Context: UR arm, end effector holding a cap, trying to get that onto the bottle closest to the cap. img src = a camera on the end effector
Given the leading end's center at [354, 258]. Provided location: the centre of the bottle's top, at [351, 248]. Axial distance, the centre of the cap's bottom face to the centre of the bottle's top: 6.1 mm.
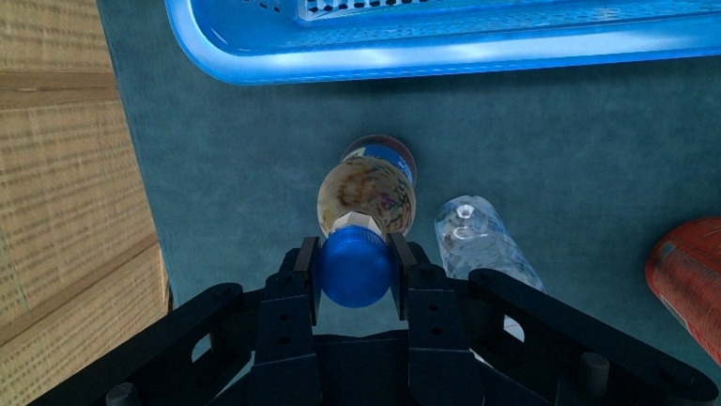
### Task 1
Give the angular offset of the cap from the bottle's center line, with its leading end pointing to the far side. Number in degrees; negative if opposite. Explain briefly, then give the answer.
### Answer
Leading end at [354, 258]
10 mm back along its center line: [355, 267]
If it were straight, that would be at [350, 269]
The difference has a component of 3.0 px to the near side
At about 2.09 px/mm, that's 3.0 / 2.09 = 1.4 mm
Its back end leans asin(1.4 / 10) = 8° that way, so its leading end points to the far side
Final answer: 8
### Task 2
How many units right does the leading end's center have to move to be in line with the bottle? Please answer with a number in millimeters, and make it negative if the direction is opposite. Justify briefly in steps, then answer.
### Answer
Leading end at [354, 258], bottle at [351, 248]
Gap along the axis ≈ 6.1 mm
Pushed straight on, it lands at [356, 251]
Its miss has a component of 5.6 px right
Scale that way ≈ 2.17 px/mm
Offset = 5.6 / 2.17 = 2.6 mm
Final answer: -2.6
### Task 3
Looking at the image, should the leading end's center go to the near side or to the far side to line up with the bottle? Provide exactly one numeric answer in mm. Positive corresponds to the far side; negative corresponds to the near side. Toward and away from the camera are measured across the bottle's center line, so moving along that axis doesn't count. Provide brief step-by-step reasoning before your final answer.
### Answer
Leading end at [354, 258], bottle at [351, 248]
Gap along the axis ≈ 6.1 mm
Pushed straight on, it lands at [356, 251]
Its miss has a component of 2.2 px to the far side
Scale that way ≈ 1.93 px/mm
Offset = 2.2 / 1.93 = 1.1 mm
Final answer: -1.1
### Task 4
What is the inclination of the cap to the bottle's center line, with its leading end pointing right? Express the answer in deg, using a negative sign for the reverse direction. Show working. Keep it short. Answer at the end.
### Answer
Leading end at [354, 258]
10 mm back along its center line: [355, 267]
If it were straight, that would be at [350, 269]
The difference has a component of 3.6 px right
At about 2.4 px/mm, that's 3.6 / 2.4 = 1.5 mm
Its back end leans asin(1.5 / 10) = 9° that way, so its leading end points left
Final answer: -9
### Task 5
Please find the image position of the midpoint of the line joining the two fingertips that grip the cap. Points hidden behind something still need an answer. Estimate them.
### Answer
[354, 260]
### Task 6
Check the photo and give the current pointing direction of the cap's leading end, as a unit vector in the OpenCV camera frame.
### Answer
[-0.06, -0.24, 0.97]
